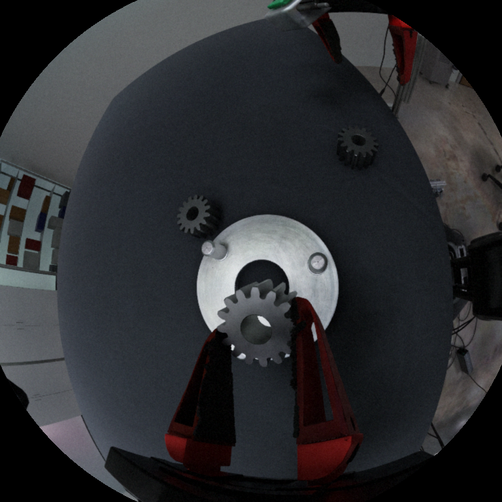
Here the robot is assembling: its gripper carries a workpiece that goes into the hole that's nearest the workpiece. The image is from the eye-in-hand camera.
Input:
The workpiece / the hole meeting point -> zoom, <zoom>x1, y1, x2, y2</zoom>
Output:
<zoom>170, 200, 350, 380</zoom>
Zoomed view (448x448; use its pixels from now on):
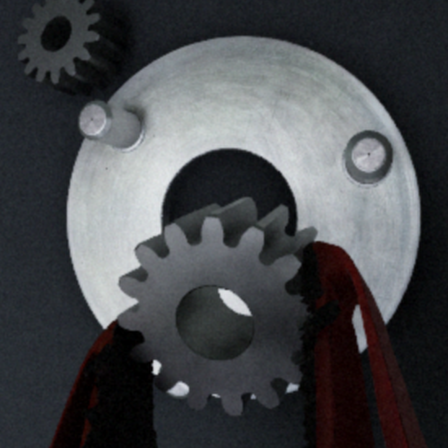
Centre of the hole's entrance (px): (226, 219)
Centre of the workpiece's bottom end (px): (248, 285)
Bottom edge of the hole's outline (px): (226, 289)
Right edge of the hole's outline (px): (297, 218)
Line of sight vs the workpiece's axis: 23°
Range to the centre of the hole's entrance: 17.1 cm
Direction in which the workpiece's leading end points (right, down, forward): [0.35, 0.02, 0.94]
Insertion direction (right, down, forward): [0.32, 0.16, 0.93]
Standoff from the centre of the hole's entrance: 55 mm
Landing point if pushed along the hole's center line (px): (284, 259)
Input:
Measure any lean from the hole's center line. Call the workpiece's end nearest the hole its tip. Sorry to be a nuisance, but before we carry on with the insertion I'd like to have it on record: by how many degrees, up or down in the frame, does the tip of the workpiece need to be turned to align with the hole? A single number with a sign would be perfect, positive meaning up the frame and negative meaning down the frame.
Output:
-8°
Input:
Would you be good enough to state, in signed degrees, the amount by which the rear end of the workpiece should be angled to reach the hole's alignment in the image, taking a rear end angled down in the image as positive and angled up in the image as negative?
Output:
-8°
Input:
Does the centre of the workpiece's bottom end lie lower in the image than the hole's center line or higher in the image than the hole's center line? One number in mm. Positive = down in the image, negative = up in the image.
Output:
14
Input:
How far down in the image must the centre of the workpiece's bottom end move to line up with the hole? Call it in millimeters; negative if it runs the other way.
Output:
-14
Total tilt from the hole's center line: 8°
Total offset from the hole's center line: 25 mm
